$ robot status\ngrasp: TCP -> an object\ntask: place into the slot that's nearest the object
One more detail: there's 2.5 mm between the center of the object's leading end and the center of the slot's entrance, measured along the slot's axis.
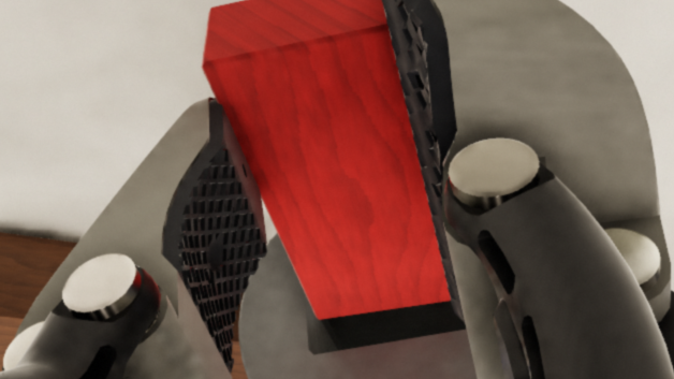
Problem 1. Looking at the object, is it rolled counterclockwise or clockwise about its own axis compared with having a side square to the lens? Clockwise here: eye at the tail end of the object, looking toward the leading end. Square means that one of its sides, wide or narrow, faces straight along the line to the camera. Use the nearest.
clockwise
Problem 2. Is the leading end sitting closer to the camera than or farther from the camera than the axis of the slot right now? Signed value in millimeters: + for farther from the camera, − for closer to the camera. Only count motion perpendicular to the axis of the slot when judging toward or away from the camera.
-0.4
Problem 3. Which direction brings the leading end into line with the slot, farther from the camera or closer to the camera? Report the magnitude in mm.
0.4 mm farther
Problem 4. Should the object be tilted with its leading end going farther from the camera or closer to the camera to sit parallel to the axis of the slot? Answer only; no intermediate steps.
farther
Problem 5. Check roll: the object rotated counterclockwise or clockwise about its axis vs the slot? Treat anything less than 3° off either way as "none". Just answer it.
none
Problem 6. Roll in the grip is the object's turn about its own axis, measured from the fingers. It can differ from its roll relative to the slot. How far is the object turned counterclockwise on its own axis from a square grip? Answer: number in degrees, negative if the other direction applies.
-0.7
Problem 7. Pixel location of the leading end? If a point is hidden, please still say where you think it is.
(387,301)
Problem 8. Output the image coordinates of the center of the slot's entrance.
(388,304)
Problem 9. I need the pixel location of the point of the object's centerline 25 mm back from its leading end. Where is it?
(361,216)
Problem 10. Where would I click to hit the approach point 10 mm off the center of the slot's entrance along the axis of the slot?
(379,281)
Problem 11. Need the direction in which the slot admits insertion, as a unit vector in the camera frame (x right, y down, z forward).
[0.26, 0.55, 0.80]
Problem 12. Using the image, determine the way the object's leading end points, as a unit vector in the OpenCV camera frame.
[0.25, 0.68, 0.69]
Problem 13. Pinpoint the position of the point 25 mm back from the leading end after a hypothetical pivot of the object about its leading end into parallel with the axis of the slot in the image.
(361,236)
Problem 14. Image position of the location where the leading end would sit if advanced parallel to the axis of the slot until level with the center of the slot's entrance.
(389,306)
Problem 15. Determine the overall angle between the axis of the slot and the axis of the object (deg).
9.9
